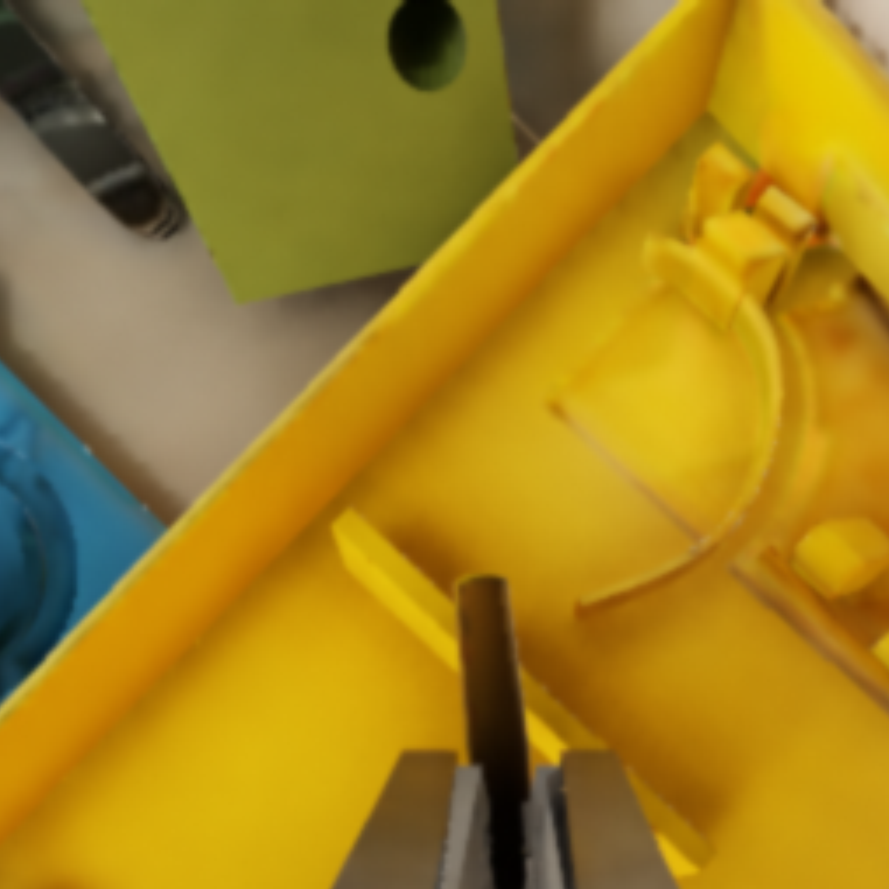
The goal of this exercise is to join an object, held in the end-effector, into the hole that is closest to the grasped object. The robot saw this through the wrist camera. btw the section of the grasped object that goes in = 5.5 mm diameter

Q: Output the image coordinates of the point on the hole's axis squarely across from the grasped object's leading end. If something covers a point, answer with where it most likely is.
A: (484, 598)
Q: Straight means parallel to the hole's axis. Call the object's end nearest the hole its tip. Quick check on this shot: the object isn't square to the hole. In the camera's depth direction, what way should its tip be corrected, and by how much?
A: Away from the camera, 25°
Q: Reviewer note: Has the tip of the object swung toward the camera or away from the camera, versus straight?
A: The tip has swung 25° toward the camera.
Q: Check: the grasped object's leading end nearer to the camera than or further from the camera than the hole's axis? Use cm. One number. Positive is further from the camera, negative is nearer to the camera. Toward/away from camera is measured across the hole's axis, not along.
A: -0.30
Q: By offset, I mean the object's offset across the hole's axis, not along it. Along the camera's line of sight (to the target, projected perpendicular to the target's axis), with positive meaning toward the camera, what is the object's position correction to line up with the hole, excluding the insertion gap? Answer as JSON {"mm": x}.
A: {"mm": -3.0}
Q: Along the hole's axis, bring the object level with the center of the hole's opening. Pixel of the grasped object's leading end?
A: (422, 9)
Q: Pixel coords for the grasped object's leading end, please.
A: (479, 577)
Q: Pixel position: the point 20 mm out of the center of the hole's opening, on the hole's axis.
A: (442, 187)
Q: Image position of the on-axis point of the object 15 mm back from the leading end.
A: (499, 759)
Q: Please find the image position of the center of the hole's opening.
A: (427, 44)
